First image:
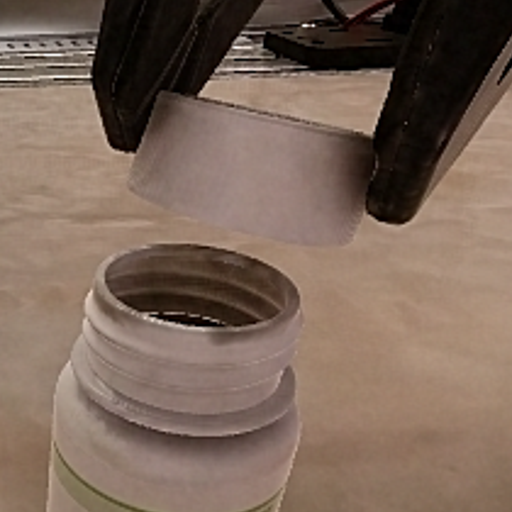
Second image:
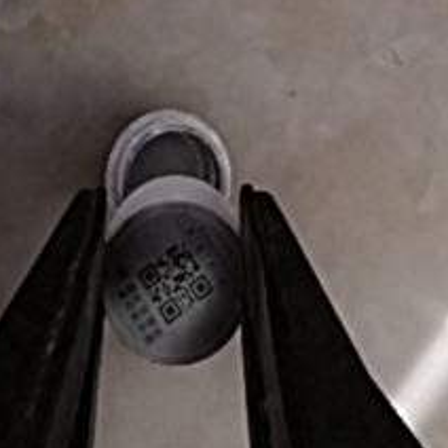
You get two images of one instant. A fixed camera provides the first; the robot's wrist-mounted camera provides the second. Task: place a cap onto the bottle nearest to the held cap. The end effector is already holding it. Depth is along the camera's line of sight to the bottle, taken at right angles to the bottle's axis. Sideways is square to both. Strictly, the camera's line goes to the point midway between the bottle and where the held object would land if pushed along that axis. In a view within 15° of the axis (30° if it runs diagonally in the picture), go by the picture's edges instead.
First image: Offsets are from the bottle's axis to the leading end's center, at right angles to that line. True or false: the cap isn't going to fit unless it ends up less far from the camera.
True
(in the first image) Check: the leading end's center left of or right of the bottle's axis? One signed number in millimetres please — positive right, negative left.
2.8
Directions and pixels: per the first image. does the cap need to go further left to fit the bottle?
yes
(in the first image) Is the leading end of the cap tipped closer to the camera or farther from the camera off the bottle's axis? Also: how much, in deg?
Closer, 12°
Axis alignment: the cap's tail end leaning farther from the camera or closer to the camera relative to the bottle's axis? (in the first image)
Farther
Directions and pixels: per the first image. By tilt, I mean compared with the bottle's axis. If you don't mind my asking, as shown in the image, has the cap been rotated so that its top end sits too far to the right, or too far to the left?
Its top end sits 9° too far to the right.
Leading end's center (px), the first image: (233, 211)
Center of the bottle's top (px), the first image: (194, 281)
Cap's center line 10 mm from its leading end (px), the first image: (264, 125)
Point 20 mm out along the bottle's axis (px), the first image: (226, 96)
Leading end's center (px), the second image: (176, 250)
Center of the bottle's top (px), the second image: (175, 182)
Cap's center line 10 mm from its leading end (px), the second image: (175, 277)
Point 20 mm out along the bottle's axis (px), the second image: (185, 190)
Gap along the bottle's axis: 4.6 mm
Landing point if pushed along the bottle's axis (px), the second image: (174, 245)
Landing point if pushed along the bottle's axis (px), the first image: (226, 247)
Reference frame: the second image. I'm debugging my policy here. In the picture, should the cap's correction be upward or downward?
Upward
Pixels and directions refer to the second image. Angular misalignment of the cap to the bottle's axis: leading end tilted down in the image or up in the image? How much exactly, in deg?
Up, 13°
